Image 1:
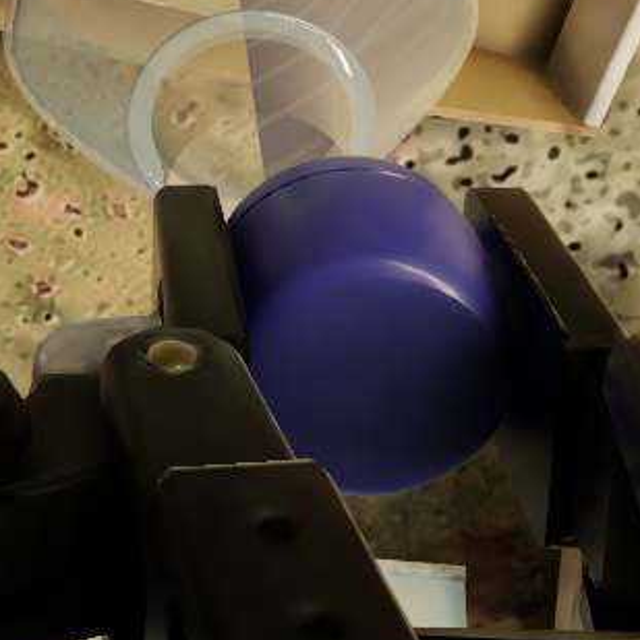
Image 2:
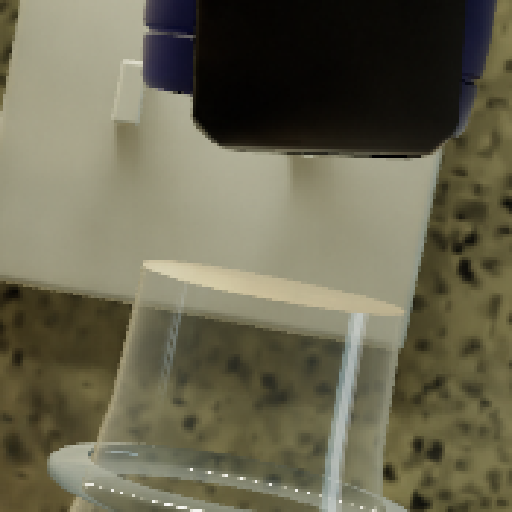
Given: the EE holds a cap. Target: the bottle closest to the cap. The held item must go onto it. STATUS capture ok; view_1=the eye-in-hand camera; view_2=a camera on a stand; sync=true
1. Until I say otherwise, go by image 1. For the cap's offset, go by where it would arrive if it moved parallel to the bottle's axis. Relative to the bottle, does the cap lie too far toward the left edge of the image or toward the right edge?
It lies too far toward the right edge.

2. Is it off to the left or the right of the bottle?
right

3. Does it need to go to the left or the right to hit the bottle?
left

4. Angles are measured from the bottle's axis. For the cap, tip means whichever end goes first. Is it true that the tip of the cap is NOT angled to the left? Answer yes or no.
no
